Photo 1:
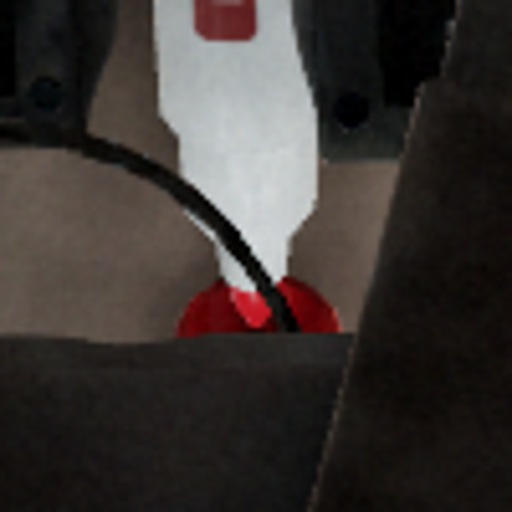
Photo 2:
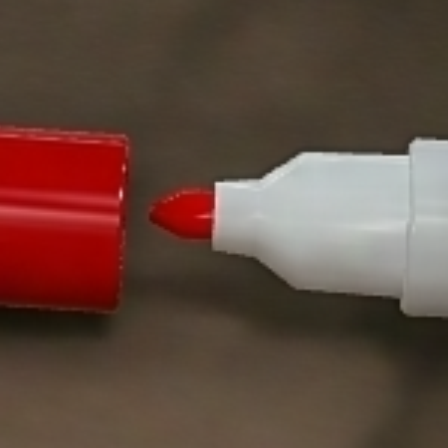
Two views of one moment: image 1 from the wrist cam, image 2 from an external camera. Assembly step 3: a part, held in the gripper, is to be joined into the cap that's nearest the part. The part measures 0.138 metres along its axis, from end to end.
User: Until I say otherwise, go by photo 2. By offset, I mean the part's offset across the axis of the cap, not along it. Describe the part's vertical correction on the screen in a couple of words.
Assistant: Move it down
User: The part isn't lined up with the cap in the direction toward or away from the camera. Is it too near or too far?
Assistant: Too near
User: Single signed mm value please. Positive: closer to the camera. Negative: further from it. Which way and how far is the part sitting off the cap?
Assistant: 1.0
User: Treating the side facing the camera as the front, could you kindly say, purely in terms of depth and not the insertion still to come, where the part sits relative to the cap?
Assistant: In front of it
